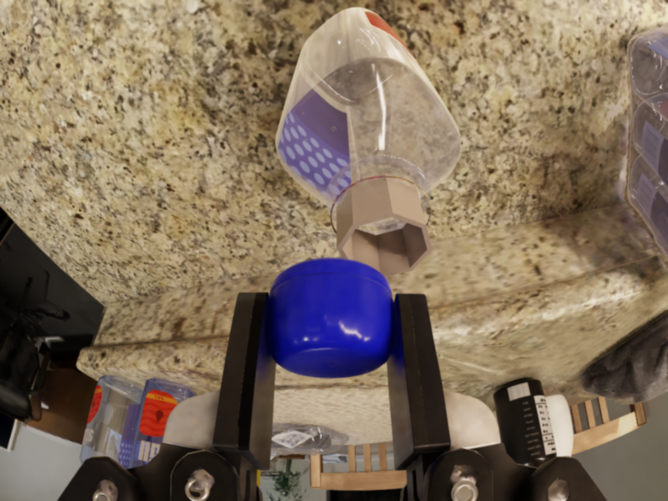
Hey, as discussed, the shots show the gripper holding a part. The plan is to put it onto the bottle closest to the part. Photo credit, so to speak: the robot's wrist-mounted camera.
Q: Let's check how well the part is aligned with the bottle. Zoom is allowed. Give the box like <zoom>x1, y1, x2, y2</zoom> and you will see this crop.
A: <zoom>200, 130, 510, 440</zoom>
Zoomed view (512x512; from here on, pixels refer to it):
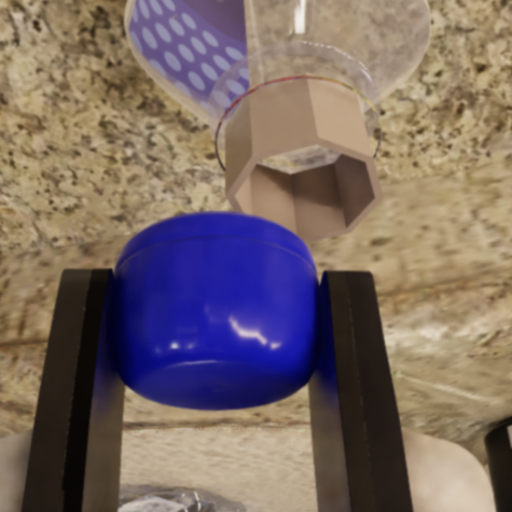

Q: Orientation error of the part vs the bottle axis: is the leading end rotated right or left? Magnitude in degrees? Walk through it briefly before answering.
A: Leading end at [215, 264]
20 mm back along its center line: [216, 385]
If it were straight, that would be at [214, 381]
The difference has a component of 0.4 px right
At about 7.08 px/mm, that's 0.4 / 7.08 = 0.1 mm
Its back end leans asin(0.1 / 20) = 0° that way
Final answer: 0°

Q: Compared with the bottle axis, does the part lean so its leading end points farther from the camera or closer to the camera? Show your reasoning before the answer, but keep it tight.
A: If it were straight, the part would be seen about 55° from end-on
It's seen about 59° from end-on
Its back end leans 59 - 55 = 4° farther from the camera, so its leading end points closer to the camera
Final answer: Closer

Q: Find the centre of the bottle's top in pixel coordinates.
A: [306, 196]

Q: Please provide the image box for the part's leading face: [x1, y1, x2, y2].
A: [117, 207, 313, 307]

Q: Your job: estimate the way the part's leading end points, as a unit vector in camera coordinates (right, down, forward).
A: [-0.01, -0.80, 0.60]

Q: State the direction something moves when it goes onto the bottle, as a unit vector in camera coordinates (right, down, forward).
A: [0.00, -0.75, 0.66]

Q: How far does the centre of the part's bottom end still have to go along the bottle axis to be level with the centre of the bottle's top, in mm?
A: 10.4 mm

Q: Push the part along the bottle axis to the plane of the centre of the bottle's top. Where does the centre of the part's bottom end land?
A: [215, 214]

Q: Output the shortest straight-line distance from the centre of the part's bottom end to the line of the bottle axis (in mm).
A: 15.6 mm
